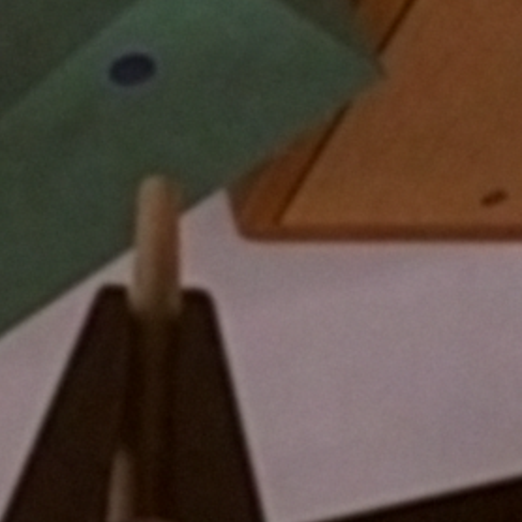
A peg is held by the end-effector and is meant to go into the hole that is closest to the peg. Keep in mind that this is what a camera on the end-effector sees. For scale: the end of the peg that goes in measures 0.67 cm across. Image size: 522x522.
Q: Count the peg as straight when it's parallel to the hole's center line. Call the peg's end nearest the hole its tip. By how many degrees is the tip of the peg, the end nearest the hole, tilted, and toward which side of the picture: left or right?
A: 12° to the right

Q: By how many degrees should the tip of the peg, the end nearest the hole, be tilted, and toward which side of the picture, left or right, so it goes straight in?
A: 12° to the left

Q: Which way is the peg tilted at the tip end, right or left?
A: Right
